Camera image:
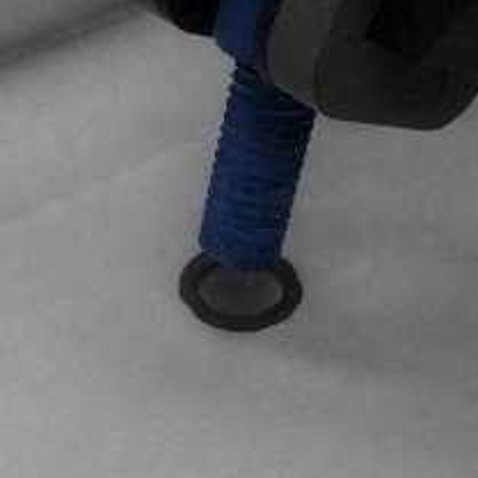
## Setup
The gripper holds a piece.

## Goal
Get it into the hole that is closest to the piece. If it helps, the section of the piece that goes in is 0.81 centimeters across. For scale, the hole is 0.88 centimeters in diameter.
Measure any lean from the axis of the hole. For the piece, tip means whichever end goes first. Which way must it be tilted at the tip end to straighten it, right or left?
right
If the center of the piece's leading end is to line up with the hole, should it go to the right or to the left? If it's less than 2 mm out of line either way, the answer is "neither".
neither
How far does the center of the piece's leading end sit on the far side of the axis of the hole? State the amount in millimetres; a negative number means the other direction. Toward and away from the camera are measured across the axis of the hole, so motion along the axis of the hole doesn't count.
-2.8
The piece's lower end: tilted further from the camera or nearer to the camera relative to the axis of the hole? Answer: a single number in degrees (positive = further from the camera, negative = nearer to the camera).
-12
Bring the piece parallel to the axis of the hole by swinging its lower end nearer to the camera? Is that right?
no
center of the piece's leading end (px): (238, 249)
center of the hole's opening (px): (240, 285)
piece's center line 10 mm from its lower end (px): (258, 157)
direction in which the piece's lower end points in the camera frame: [-0.13, 0.86, 0.50]
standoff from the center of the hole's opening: 7.5 mm
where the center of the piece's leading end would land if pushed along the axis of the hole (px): (235, 304)
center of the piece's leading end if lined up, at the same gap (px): (242, 230)
